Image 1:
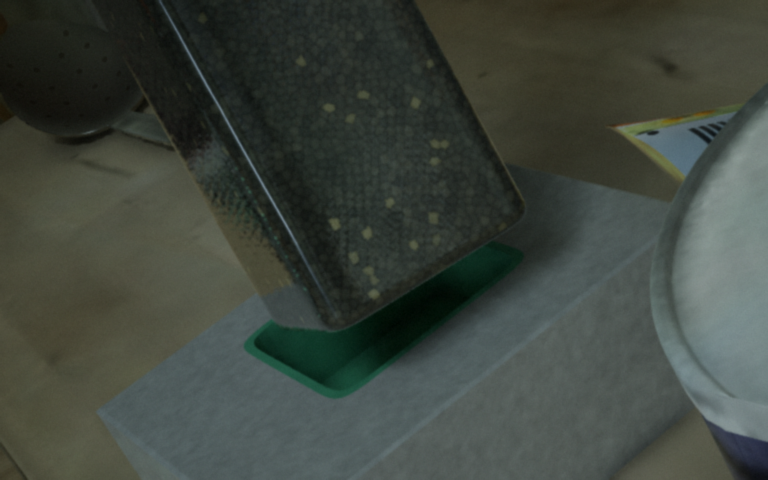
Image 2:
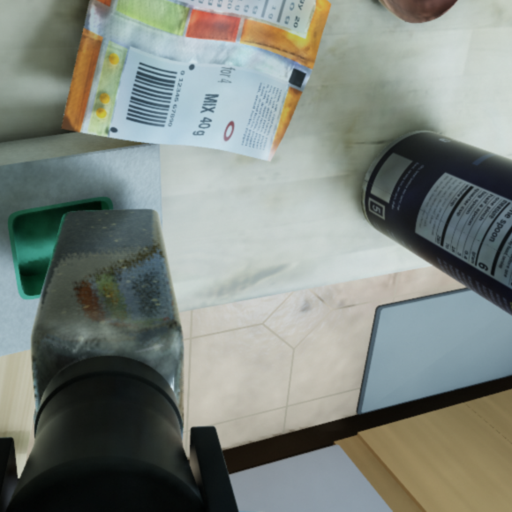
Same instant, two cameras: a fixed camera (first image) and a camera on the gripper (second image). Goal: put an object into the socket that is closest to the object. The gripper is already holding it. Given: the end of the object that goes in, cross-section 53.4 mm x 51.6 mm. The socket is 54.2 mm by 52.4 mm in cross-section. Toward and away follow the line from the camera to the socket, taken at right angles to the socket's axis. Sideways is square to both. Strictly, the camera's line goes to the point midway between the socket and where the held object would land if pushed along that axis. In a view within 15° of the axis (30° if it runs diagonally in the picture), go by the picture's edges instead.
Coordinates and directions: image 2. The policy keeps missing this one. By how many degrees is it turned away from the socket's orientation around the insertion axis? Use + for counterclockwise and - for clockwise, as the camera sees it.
-2°
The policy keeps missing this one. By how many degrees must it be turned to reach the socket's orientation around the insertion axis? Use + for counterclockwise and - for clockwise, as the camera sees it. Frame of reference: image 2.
2°
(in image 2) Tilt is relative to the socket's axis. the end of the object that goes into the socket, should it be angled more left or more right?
left
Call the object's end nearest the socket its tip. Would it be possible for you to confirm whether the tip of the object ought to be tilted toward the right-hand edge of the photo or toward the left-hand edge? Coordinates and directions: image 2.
It ought to be tilted toward the left-hand edge.
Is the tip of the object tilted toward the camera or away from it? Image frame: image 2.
away
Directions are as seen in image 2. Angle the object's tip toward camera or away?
toward
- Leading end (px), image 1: [401, 277]
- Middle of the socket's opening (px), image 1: [378, 301]
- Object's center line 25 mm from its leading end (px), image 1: [346, 178]
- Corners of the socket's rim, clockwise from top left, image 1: [245, 342], [409, 221], [521, 257], [342, 396]
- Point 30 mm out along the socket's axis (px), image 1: [318, 198]
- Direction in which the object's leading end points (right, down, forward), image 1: [0.48, 0.87, 0.11]
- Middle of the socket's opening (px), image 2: [65, 249]
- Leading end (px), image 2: [111, 251]
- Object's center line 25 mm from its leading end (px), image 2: [111, 272]
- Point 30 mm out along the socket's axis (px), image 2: [76, 276]
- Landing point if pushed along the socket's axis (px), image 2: [106, 241]
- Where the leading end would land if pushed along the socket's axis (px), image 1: [426, 322]
